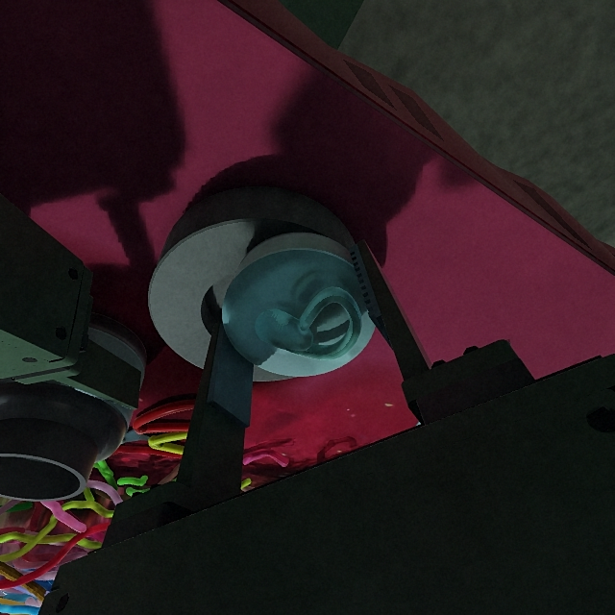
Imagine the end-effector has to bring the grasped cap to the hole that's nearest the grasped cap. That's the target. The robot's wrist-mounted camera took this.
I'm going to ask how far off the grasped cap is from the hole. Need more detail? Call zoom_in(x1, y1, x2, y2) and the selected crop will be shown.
zoom_in(120, 60, 460, 400)
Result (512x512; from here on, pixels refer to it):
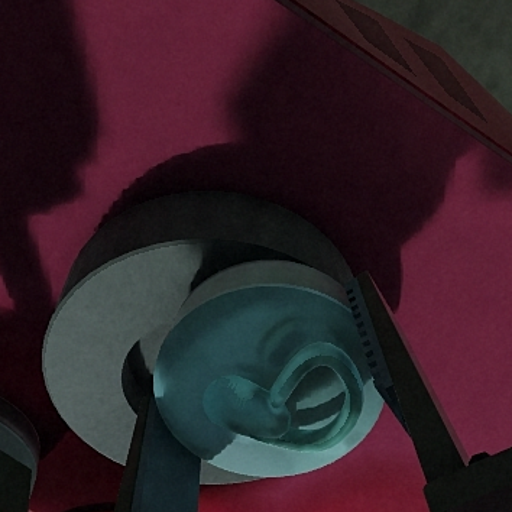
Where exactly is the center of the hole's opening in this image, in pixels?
x=214, y=386
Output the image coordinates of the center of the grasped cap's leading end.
x=270, y=352
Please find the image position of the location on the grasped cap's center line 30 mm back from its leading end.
x=270, y=409
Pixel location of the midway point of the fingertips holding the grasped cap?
x=268, y=366
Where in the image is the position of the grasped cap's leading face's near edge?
x=272, y=258
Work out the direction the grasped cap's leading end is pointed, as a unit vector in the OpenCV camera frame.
[-0.02, -0.56, 0.83]
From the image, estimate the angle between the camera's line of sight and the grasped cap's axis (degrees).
32°
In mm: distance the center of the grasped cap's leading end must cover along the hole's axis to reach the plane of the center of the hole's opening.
13.2 mm
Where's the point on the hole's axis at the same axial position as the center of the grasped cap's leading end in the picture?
x=213, y=412
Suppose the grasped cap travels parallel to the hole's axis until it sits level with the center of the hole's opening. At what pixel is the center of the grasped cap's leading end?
x=268, y=327
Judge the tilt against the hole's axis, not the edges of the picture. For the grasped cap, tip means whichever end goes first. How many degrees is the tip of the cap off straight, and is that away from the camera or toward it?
8°, away from the camera
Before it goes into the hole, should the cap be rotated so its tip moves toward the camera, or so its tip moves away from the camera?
It should be rotated so its tip moves toward the camera.
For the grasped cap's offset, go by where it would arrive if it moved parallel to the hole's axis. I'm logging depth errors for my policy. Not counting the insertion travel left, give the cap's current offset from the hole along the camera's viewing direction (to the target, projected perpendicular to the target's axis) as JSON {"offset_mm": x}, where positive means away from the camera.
{"offset_mm": -26.9}
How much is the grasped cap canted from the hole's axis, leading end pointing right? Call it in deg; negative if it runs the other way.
3
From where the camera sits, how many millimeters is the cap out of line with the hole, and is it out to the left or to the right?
19.5 mm, to the right
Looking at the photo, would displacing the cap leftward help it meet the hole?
Yes
